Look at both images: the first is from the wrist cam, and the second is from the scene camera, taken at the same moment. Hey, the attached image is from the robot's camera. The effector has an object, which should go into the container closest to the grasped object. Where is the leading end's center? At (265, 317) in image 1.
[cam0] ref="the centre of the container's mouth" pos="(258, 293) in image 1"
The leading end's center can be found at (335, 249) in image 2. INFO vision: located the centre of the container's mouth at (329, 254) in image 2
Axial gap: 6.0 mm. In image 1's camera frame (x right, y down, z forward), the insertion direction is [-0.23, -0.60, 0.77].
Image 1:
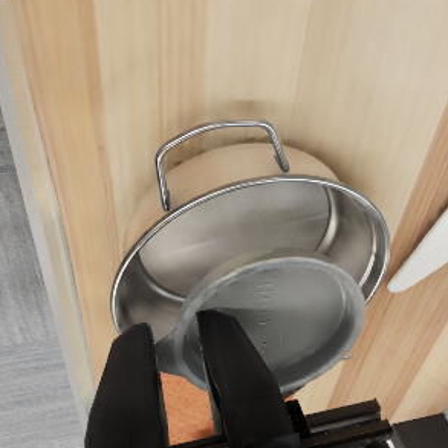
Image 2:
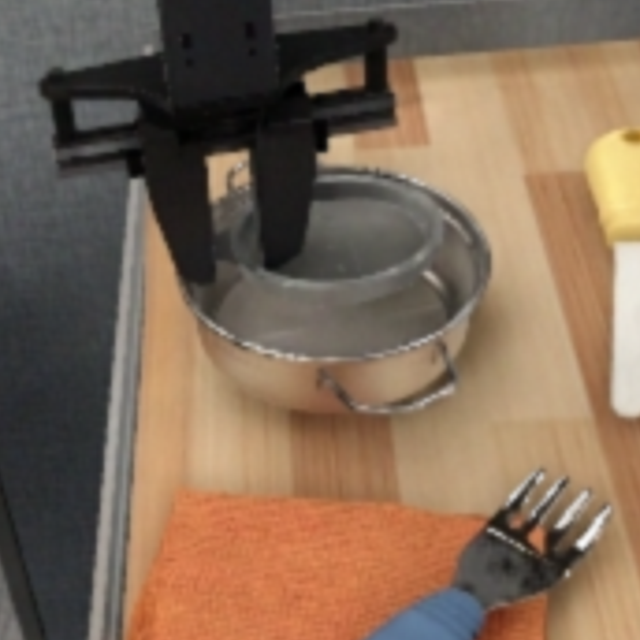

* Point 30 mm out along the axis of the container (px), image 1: (286, 374)
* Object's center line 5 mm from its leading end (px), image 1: (269, 328)
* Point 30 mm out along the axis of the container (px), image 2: (329, 176)
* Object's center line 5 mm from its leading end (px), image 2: (335, 236)
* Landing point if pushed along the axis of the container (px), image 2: (335, 265)
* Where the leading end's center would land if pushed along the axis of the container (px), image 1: (260, 302)
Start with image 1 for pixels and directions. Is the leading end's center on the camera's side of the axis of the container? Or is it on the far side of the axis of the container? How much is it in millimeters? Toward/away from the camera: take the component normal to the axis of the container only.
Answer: 5.5 mm to the far side
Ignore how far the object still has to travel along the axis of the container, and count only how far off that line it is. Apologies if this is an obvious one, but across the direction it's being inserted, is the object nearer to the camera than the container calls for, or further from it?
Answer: further
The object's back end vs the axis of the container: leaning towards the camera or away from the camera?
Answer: Towards
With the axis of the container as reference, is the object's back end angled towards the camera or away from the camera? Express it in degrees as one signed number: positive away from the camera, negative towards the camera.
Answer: -6
